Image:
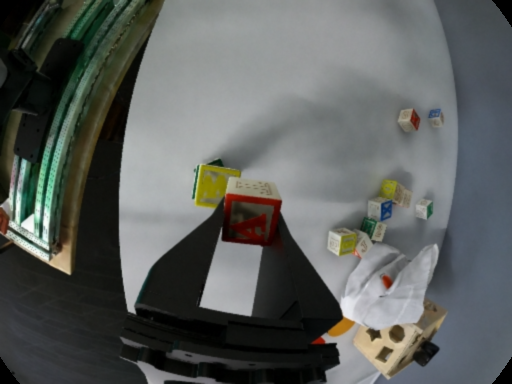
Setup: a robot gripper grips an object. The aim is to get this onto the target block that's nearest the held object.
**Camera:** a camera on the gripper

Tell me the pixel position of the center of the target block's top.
(218, 188)

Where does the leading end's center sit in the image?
(249, 200)

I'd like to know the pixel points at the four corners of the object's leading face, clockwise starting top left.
(229, 175), (275, 181), (267, 222), (225, 217)

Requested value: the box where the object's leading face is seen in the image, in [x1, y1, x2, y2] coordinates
[225, 175, 275, 222]

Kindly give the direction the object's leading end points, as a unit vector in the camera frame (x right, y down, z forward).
[-0.05, -0.36, 0.93]

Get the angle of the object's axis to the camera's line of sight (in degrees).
23 degrees

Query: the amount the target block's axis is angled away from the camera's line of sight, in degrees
9 degrees

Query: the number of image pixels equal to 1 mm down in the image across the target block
1.4

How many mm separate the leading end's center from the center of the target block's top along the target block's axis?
Can't tell exactly when looking along the axis: about 1 to 17 mm. A look from the side would help.

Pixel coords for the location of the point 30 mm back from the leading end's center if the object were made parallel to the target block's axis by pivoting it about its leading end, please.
(263, 210)

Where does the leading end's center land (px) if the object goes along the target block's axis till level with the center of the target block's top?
(244, 196)

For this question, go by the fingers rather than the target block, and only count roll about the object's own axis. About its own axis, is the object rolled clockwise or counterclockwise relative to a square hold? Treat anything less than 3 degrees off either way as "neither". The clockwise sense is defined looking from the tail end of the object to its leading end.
counterclockwise

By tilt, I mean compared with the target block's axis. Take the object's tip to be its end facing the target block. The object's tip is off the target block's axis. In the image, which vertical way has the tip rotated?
Up

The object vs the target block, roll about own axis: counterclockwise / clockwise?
counterclockwise

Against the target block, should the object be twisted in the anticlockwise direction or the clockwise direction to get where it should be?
clockwise

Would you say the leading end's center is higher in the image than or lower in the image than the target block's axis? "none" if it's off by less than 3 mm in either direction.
lower

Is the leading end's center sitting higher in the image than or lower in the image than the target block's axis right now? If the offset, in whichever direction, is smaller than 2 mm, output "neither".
lower

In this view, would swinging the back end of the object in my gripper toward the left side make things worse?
Yes

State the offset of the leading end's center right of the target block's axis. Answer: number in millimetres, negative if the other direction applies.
19.4

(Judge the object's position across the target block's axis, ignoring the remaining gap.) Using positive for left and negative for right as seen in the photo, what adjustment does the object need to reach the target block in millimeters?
+19.4 mm
